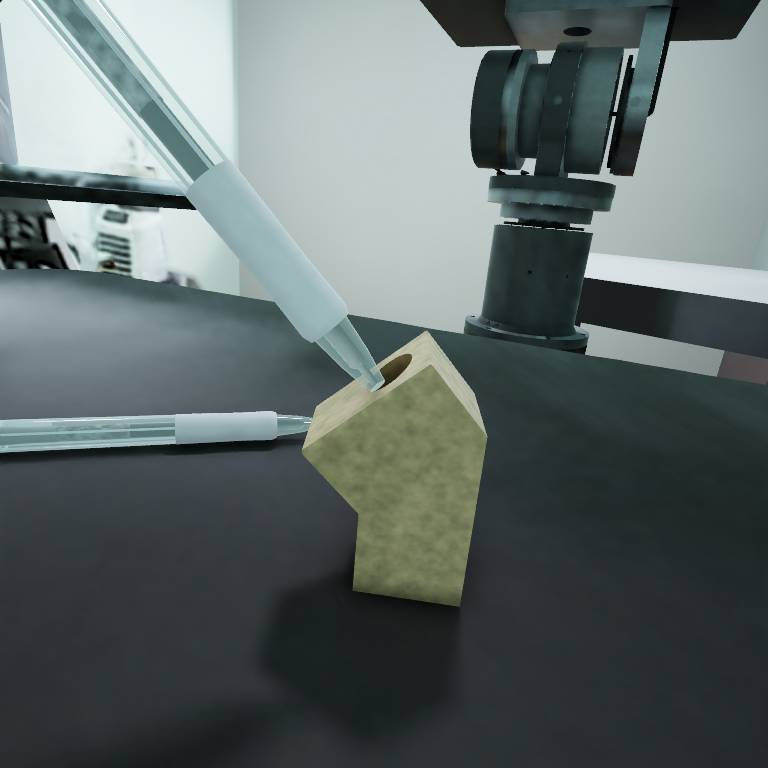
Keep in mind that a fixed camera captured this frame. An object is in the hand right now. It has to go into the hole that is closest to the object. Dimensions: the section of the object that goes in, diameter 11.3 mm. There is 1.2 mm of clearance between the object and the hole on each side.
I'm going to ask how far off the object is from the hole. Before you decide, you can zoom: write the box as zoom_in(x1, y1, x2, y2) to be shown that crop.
zoom_in(230, 270, 450, 490)
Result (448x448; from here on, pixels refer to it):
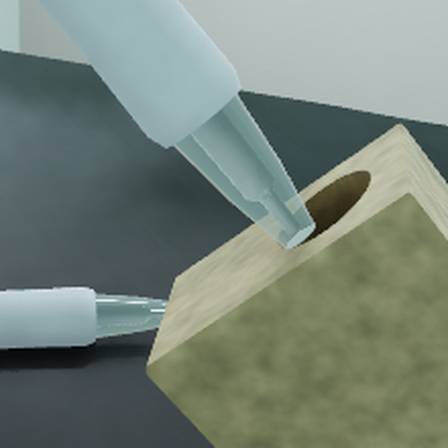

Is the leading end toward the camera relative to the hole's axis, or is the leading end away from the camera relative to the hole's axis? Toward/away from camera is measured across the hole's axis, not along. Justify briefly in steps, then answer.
Leading end at [300, 236], hole at [323, 208]
Gap along the axis ≈ 1.0 mm
Pushed straight in, it lands at [305, 242]
Its miss has a component of 15.0 px toward the camera
Scale that way ≈ 2.71 px/mm
Offset = 15.0 / 2.71 = 5.5 mm
Answer: toward

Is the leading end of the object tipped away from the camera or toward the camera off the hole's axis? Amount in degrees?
toward, 4°

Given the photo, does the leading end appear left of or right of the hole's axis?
left
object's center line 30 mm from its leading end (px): [123, 19]
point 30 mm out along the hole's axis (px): [156, 1]
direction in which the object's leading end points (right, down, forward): [0.61, 0.75, 0.25]
